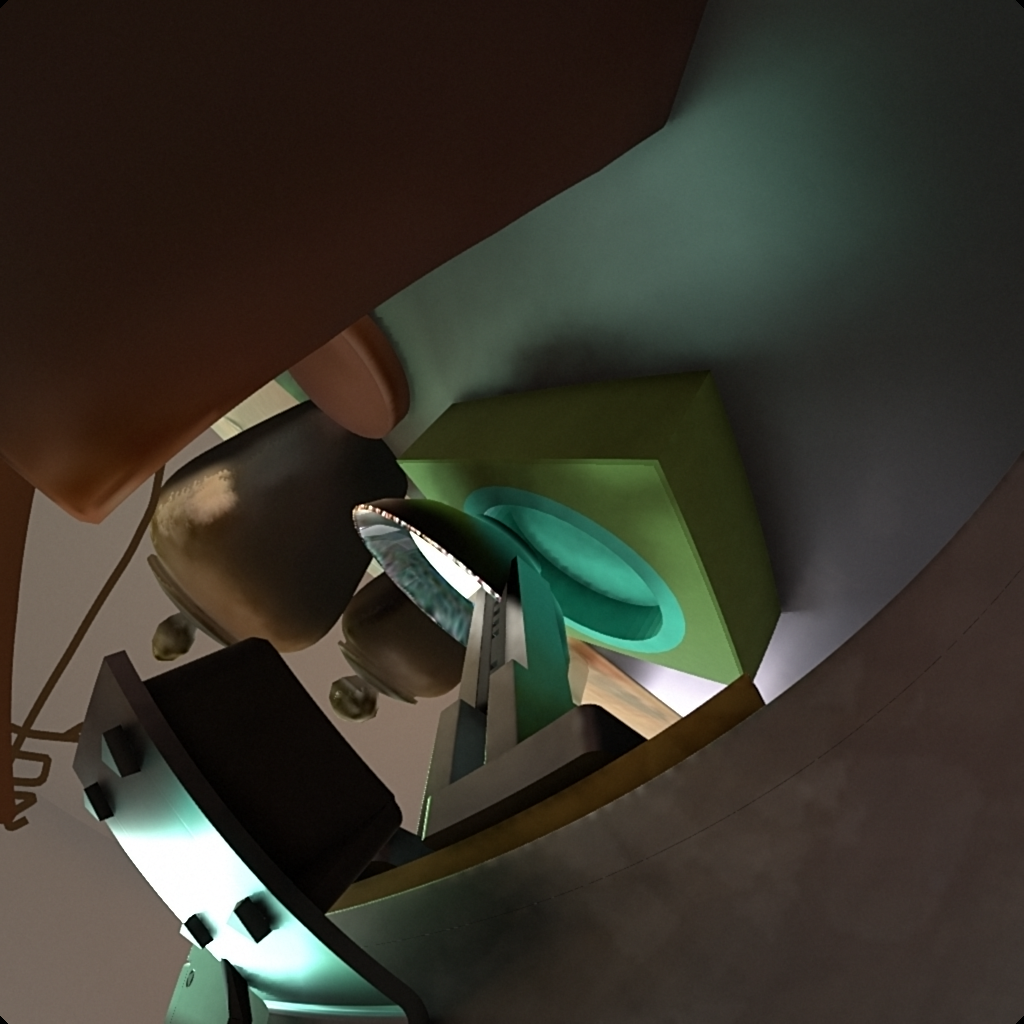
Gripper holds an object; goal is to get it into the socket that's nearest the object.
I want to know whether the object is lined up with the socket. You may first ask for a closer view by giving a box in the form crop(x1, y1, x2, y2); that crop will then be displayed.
crop(210, 270, 700, 760)
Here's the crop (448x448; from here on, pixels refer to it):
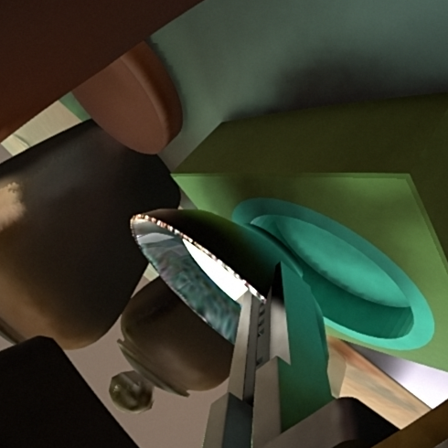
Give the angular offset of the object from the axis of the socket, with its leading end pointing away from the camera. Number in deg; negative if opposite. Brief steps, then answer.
Leading end at (269, 252)
20 mm back along its center line: (234, 293)
If it were straight, that would be at (236, 295)
The difference has a component of 0.1 px towards the camera
At about 0.74 px/mm, that's 0.1 / 0.74 = 0.1 mm
Its back end leans asin(0.1 / 20) = 0° that way
Answer: 0
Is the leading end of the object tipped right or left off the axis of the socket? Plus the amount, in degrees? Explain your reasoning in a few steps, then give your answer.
Leading end at (269, 252)
20 mm back along its center line: (234, 293)
If it were straight, that would be at (236, 295)
The difference has a component of 3.1 px left
At about 2.91 px/mm, that's 3.1 / 2.91 = 1.1 mm
Its back end leans asin(1.1 / 20) = 3° that way, so its leading end points right
Answer: Right, 3 deg
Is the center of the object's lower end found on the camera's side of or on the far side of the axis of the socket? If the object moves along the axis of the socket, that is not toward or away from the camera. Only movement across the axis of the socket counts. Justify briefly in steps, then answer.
Leading end at (269, 252), socket at (326, 283)
Gap along the axis ≈ 5.9 mm
Pushed straight in, it lands at (279, 240)
Its miss has a component of 7.2 px towards the camera
Scale that way ≈ 1.04 px/mm
Offset = 7.2 / 1.04 = 6.9 mm
Answer: Camera's side
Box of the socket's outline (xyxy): [248, 215, 413, 338]
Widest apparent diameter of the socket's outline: 193 px
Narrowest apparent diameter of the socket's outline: 75 px
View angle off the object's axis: 69 deg
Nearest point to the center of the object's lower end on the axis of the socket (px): (318, 295)
